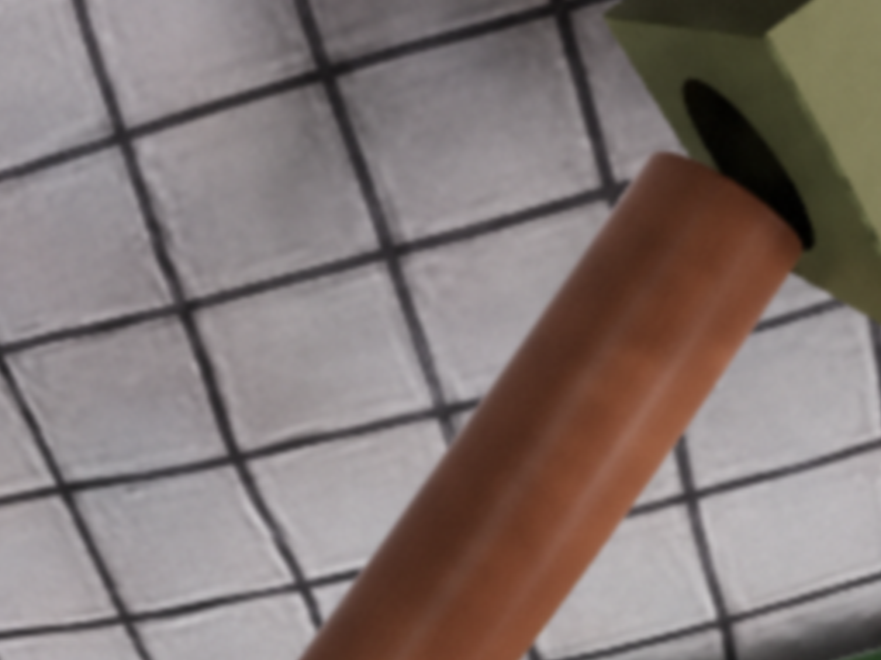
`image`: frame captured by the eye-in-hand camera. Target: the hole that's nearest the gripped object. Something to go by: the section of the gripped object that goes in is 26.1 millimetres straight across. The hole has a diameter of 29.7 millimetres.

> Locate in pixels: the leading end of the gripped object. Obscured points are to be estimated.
(729, 198)
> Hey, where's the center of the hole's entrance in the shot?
(746, 165)
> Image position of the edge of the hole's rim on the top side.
(683, 81)
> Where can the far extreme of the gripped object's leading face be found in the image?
(715, 208)
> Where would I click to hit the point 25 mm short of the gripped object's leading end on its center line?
(631, 344)
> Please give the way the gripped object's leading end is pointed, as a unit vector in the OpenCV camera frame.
[0.57, -0.82, 0.07]
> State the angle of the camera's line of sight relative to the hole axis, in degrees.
75
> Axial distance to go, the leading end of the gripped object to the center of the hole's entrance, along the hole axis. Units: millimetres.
4.3 mm
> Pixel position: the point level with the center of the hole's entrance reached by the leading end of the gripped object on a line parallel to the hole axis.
(753, 181)
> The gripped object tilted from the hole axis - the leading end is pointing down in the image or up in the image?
up
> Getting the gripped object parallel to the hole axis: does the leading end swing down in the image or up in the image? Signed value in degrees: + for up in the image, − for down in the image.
-19
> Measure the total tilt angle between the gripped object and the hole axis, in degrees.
19
